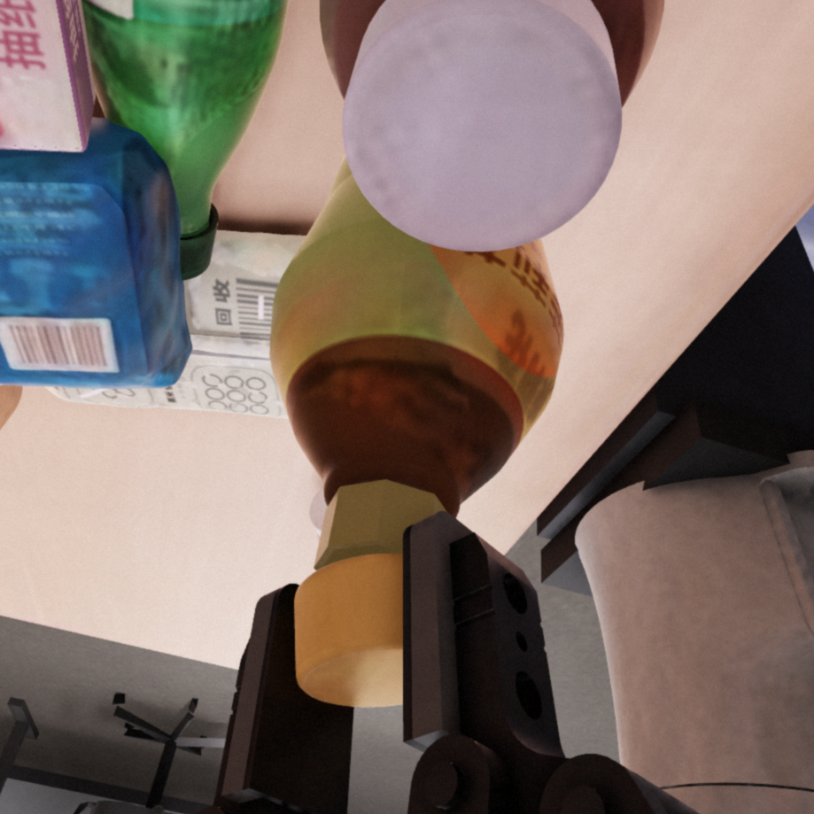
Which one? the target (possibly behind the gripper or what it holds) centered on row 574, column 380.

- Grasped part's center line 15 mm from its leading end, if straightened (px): (366, 672)
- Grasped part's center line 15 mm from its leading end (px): (384, 672)
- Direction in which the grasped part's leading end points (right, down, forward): [-0.07, -0.75, 0.66]
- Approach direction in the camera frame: [0.13, -0.75, 0.65]
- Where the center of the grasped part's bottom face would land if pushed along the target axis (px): (380, 574)
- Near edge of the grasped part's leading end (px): (383, 550)
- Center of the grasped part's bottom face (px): (378, 591)
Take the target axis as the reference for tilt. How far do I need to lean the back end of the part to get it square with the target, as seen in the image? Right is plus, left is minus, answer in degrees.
-12°
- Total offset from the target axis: 0 mm
